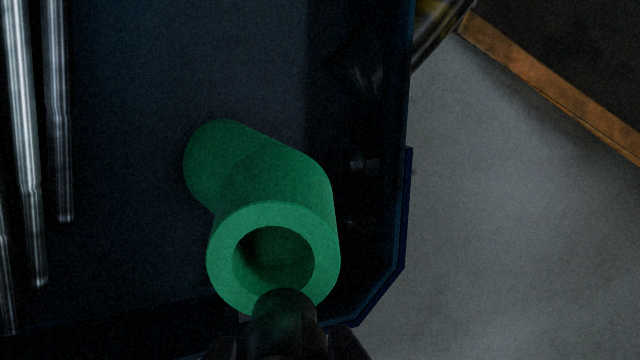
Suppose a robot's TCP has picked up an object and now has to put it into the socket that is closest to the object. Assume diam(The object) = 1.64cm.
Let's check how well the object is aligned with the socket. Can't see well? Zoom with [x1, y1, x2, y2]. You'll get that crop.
[180, 160, 380, 360]
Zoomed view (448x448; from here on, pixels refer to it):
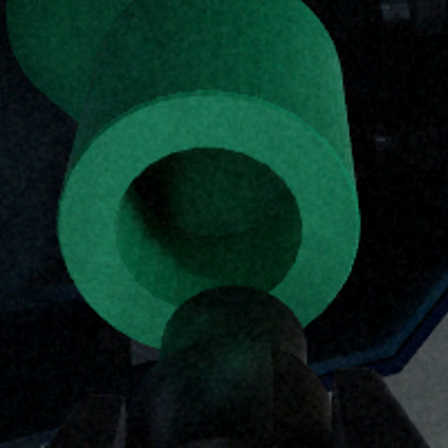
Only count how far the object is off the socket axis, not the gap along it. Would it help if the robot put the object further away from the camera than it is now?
No
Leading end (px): [233, 344]
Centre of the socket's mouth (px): [208, 231]
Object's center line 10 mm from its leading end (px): [231, 413]
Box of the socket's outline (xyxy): [114, 147, 302, 311]
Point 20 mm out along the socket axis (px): [201, 350]
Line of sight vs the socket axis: 29 degrees
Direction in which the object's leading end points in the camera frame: [-0.03, -0.37, 0.93]
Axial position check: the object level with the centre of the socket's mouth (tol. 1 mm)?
No
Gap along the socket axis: 15.4 mm
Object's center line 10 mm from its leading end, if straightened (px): [231, 414]
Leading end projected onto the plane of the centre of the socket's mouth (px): [236, 254]
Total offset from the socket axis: 3.6 mm
